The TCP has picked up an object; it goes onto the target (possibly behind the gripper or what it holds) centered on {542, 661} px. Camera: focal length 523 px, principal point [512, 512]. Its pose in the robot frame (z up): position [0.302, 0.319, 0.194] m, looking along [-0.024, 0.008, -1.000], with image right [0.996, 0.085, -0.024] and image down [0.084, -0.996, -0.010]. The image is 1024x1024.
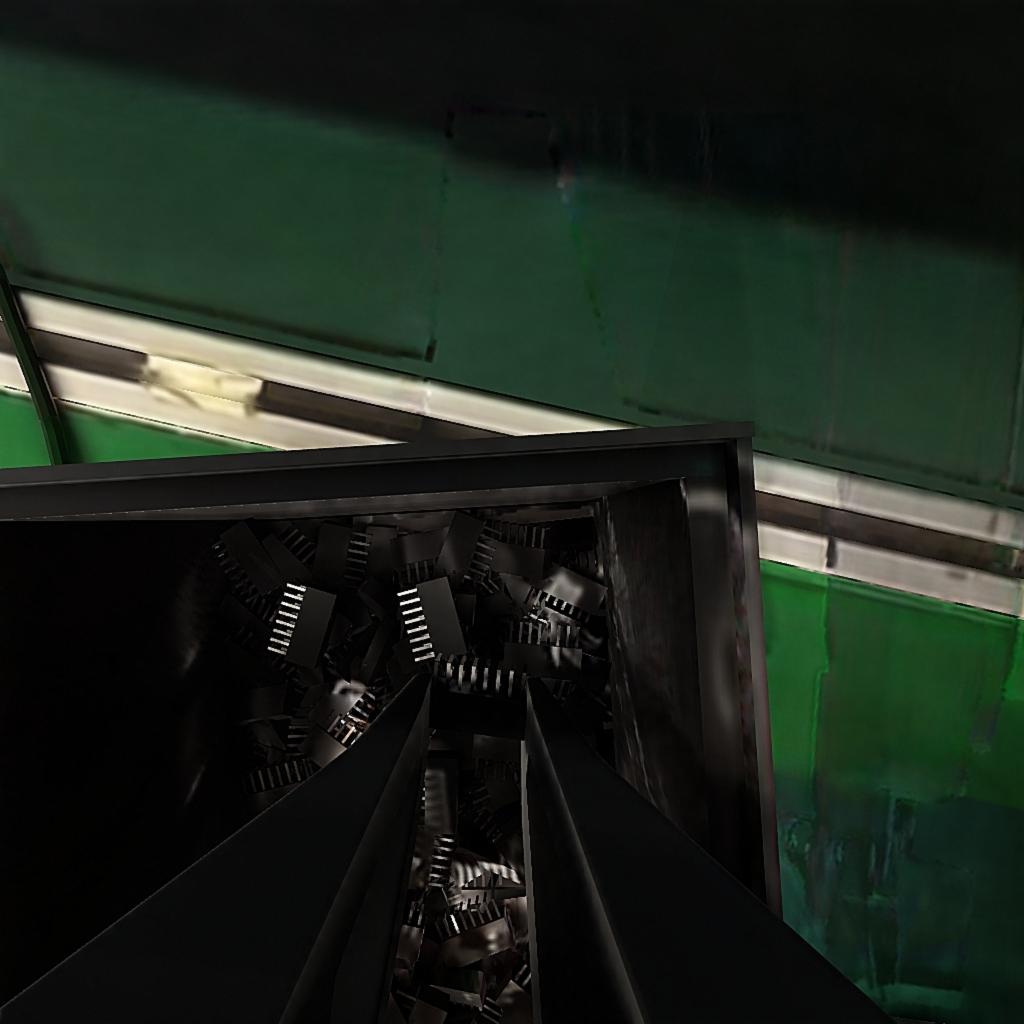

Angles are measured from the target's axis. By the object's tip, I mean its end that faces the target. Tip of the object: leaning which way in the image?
Right
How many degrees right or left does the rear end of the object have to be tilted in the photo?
4° right.
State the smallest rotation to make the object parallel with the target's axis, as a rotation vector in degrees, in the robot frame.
[-11, 3, 0]
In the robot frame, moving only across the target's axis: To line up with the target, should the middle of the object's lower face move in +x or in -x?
+x
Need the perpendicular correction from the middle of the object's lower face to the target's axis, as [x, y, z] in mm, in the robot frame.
[14.1, -1.1, 0.0]
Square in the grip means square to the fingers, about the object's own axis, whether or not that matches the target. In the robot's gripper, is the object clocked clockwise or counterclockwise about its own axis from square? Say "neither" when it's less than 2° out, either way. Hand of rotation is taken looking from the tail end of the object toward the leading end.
neither
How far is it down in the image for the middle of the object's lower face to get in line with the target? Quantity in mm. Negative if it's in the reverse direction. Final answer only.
2
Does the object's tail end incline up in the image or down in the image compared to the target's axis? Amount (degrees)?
down, 10°
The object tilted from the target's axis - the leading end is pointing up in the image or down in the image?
up
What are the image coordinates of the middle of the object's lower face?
[480, 689]
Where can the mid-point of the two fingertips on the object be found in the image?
[477, 698]
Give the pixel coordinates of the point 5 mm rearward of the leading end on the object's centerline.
[476, 702]
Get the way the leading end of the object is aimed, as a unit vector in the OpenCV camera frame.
[0.09, -0.17, 0.98]
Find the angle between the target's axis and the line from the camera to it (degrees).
16°
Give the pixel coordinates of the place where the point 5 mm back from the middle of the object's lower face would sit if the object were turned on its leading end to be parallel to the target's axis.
[478, 697]
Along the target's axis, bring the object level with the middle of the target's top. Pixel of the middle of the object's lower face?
[489, 652]
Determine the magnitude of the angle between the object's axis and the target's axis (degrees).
11°
